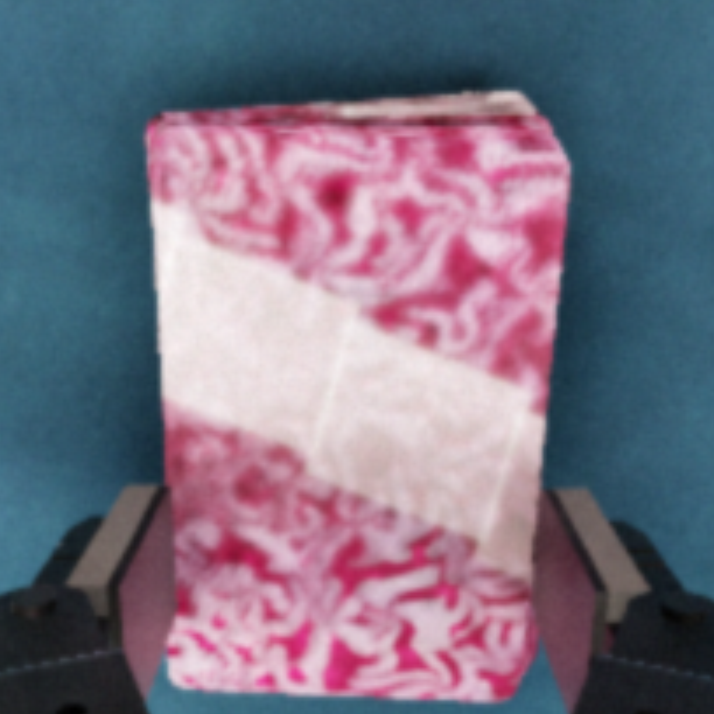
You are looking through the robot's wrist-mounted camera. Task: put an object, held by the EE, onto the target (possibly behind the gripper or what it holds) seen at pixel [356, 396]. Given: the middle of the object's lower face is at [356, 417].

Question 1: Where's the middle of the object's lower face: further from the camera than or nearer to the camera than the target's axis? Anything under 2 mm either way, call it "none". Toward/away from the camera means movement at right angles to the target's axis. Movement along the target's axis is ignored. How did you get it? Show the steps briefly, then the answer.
Leading end at [356, 417], target at [356, 396]
Gap along the axis ≈ 7.8 mm
Pushed straight on, it lands at [355, 399]
Its miss has a component of 2.5 px further from the camera
Scale that way ≈ 5.74 px/mm
Offset = 2.5 / 5.74 = 0.4 mm
=> none

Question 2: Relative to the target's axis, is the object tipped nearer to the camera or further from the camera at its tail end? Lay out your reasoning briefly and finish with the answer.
If it were straight, the object would be seen about 22° from end-on
It's seen about 15° from end-on
Its tail end leans 22 - 15 = 7° nearer to the camera, so its leading end points further from the camera
=> nearer

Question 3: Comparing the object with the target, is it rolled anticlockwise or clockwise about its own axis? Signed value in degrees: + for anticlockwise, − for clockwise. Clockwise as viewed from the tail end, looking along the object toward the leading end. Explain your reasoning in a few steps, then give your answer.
Across its leading end, its midline runs from [170, 421] to [543, 413]
Matched to the target, that would run from [170, 422] to [543, 412]
So it's rolled about 0°
=> 0

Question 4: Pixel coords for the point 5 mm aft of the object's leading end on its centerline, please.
[356, 426]

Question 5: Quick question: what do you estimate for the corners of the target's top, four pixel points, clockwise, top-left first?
[148, 121], [550, 108], [524, 618], [200, 627]

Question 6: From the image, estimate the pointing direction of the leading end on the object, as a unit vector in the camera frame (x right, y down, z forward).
[0.02, -0.29, 0.96]

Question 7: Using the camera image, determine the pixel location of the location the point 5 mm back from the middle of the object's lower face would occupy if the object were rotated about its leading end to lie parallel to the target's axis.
[356, 430]
